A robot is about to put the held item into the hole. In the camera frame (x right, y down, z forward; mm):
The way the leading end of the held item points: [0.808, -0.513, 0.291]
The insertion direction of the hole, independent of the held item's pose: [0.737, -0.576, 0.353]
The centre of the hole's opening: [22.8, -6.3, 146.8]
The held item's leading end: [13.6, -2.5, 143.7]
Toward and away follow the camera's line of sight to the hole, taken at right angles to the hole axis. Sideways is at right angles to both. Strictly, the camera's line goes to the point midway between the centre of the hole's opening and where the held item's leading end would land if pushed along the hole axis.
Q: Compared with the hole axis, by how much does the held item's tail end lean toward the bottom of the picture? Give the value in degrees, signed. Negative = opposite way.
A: -6
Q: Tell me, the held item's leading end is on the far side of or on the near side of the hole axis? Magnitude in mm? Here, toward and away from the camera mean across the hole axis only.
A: 0 mm
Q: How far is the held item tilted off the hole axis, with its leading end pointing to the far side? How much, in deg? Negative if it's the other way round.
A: -3
